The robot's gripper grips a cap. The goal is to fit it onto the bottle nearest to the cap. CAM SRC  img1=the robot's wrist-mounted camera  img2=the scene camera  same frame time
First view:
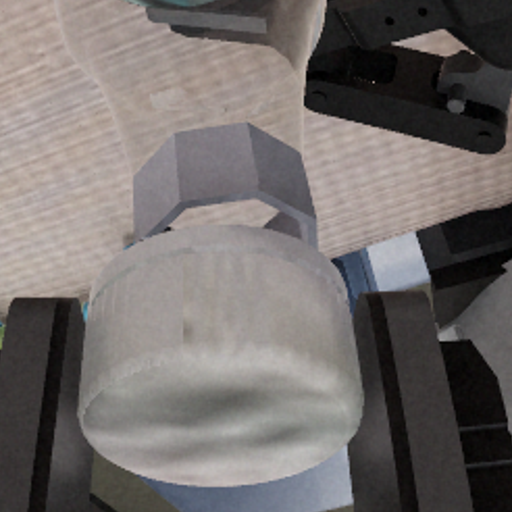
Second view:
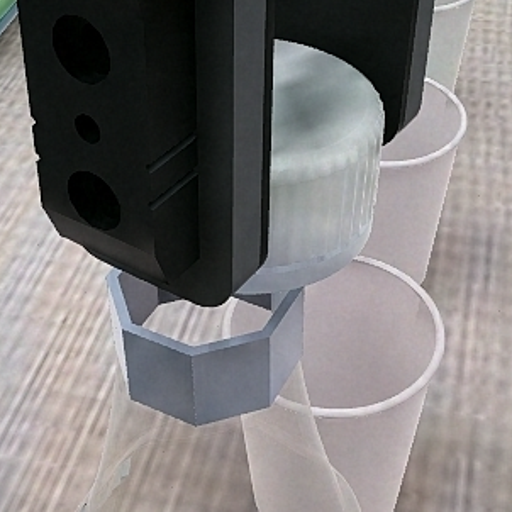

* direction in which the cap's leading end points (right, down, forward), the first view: [0.03, -0.74, 0.67]
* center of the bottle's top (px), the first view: (229,258)
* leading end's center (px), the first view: (218,310)
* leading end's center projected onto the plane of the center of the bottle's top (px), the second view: (247,283)
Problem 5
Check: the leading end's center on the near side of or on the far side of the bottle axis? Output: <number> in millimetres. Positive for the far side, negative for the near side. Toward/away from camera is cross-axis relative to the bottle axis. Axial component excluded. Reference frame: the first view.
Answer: -5.3
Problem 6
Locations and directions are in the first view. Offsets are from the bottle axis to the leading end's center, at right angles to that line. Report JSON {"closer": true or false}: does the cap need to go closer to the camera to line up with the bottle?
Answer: {"closer": false}
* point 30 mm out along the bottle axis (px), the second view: (193,90)
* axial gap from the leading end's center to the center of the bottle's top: 12.3 mm
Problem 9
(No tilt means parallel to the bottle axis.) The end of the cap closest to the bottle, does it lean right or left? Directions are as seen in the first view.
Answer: It leans right.
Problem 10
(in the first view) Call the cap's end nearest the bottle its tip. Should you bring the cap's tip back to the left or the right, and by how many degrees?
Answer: The left, 4°
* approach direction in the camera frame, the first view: [-0.03, -0.74, 0.67]
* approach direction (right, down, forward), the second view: [0.00, 0.80, 0.59]
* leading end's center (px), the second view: (246,211)
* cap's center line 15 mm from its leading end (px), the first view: (220,420)
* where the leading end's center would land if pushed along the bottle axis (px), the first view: (209,234)
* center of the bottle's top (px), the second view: (203,280)
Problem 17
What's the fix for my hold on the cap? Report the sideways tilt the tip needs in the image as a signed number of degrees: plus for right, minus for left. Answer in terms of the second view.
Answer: 2°
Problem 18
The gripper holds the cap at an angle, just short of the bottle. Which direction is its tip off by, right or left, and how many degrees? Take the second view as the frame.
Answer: Left, 2 degrees
